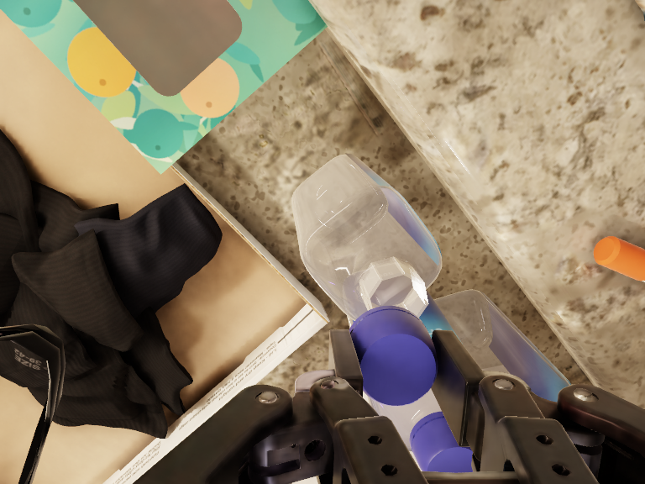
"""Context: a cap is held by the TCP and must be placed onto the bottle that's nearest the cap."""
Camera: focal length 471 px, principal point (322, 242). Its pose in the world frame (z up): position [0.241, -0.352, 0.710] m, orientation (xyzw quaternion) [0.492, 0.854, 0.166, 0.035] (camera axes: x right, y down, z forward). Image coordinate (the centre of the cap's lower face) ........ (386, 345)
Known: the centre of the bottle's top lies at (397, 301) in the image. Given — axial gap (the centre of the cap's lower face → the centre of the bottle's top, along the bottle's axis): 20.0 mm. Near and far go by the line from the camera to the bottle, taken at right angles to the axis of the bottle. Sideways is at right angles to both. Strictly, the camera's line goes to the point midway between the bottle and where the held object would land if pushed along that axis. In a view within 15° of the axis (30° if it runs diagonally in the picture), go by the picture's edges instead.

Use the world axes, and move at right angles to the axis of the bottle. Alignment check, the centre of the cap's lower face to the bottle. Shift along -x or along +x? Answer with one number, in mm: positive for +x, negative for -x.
-11.6
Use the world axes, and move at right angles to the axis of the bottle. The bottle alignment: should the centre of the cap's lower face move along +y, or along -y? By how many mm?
3.6 mm +y
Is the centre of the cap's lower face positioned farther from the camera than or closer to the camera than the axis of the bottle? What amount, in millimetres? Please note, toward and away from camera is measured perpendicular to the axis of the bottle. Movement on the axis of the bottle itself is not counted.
3.2 mm farther
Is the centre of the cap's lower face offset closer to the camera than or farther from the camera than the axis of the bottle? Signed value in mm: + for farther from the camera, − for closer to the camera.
3.2
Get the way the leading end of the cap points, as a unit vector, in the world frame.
[0.11, 0.14, -0.98]
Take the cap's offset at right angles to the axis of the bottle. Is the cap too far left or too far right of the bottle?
left
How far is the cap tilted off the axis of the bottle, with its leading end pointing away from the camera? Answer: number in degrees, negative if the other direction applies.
10.1
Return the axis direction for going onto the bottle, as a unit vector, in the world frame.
[0.00, 0.00, -1.00]
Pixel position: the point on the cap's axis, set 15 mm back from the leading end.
(394, 362)
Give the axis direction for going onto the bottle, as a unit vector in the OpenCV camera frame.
[-0.10, -0.32, 0.94]
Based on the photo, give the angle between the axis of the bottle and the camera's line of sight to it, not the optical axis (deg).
29.8
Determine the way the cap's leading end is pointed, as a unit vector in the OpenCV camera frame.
[-0.04, -0.16, 0.99]
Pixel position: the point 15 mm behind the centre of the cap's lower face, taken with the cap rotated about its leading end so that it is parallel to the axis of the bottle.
(396, 368)
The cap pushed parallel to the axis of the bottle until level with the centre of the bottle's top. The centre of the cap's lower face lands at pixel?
(375, 320)
